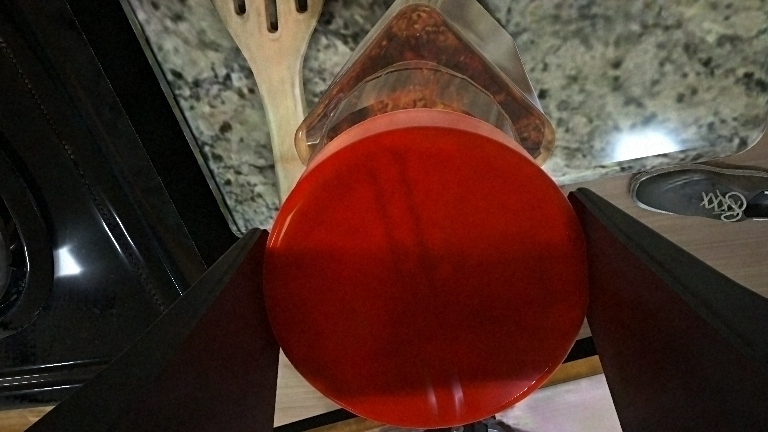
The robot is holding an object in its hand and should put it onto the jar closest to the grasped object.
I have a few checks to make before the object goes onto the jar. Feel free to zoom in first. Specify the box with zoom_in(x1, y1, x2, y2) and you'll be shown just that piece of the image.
zoom_in(220, 2, 650, 432)
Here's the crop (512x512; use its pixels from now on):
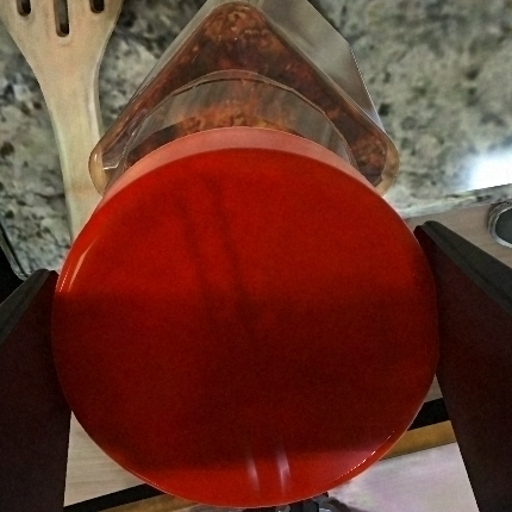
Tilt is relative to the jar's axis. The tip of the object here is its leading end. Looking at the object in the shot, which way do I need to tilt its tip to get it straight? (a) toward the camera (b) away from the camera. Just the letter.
a
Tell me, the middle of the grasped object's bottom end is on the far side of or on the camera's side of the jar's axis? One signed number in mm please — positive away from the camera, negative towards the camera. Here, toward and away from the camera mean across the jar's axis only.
+1.6
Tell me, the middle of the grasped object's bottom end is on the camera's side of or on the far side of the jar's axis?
far side
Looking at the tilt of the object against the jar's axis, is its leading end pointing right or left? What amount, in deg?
left, 4 degrees
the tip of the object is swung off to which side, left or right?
left
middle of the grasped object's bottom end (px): (238, 293)
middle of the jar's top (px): (228, 244)
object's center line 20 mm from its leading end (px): (243, 343)
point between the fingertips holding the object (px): (225, 260)
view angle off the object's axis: 21 degrees
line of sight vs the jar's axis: 31 degrees
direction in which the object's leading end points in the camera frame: [0.03, -0.30, 0.95]
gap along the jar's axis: 13.2 mm
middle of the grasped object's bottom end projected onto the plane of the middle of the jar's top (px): (243, 254)
